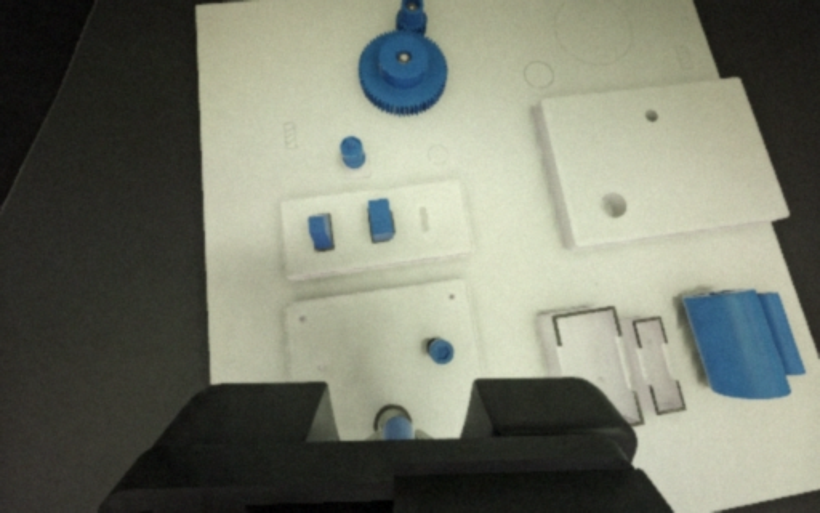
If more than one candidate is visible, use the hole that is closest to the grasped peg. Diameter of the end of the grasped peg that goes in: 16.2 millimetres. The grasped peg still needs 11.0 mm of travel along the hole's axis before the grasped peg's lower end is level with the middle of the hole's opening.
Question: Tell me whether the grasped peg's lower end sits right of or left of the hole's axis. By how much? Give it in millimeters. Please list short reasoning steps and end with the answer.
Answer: Leading end at (398, 431), hole at (393, 425)
Gap along the axis ≈ 11.0 mm
Pushed straight in, it lands at (397, 424)
Its miss has a component of 4.7 px right
Scale that way ≈ 1.77 px/mm
Offset = 4.7 / 1.77 = 2.7 mm
=> right, 2.7 mm

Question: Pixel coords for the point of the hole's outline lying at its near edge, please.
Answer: (393, 408)

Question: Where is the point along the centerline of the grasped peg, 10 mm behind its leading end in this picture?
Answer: (398, 438)

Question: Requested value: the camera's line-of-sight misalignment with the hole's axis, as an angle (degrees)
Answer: 18°

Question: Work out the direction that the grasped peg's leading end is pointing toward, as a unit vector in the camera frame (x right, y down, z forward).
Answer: [-0.04, 0.18, 0.98]

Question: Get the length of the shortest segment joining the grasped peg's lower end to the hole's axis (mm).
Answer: 2.6 mm

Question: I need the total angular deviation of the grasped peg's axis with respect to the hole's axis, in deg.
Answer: 1°
